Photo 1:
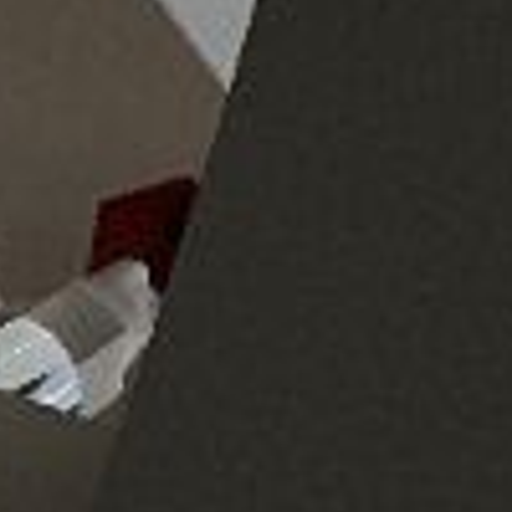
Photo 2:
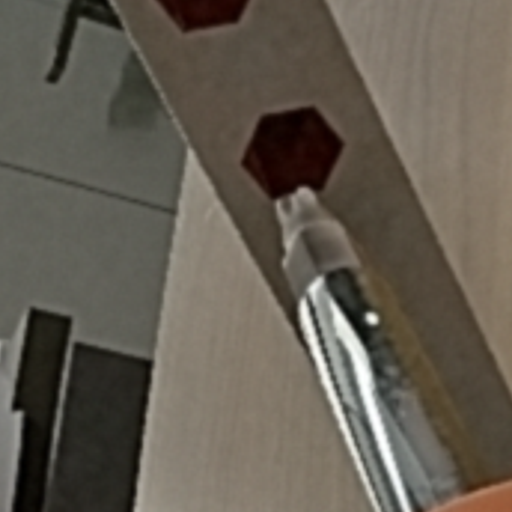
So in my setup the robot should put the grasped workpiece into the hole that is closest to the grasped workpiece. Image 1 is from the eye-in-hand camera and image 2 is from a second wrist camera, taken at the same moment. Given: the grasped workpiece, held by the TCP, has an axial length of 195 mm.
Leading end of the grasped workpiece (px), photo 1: (141, 292)
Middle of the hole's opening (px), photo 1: (170, 267)
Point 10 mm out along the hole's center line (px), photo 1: (123, 303)
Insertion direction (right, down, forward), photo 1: [0.35, -0.25, 0.91]
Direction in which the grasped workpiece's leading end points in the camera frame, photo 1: [0.36, -0.24, 0.90]
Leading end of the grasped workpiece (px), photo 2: (295, 199)
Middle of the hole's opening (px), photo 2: (292, 153)
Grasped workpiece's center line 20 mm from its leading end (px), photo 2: (335, 286)
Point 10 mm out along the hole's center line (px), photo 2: (308, 187)
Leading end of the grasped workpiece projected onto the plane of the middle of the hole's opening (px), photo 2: (278, 160)
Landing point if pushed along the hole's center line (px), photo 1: (193, 251)
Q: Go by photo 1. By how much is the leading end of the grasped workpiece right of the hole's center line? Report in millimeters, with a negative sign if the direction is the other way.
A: 1.4
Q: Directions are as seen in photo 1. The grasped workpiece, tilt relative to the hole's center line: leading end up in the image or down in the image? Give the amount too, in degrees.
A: 0.5° down
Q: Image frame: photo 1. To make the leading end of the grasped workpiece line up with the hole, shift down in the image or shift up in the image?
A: Down
